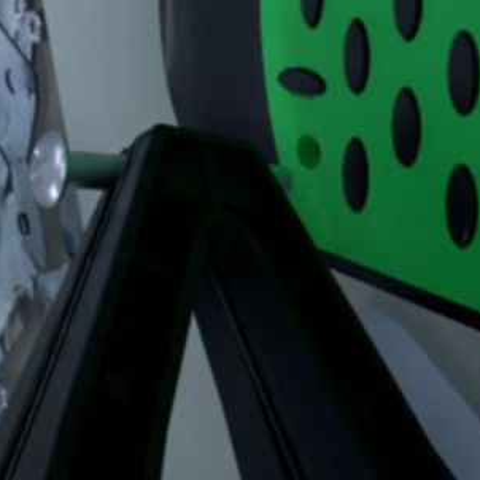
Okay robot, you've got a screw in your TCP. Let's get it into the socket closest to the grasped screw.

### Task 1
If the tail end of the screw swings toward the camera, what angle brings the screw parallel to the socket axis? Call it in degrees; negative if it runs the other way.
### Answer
2.8
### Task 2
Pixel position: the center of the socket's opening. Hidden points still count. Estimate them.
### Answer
(308, 151)
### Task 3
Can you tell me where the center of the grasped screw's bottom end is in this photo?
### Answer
(283, 182)
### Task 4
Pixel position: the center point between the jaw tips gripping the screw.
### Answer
(177, 169)
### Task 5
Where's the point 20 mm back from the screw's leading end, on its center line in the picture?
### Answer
(132, 173)
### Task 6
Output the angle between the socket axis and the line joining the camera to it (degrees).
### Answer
49.4°
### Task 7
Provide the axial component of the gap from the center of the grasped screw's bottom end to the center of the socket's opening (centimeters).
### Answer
0.45 cm
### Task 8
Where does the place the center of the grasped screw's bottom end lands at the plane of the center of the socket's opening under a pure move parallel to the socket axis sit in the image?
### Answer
(312, 176)
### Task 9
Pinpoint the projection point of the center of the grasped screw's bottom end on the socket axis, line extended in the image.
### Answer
(279, 156)
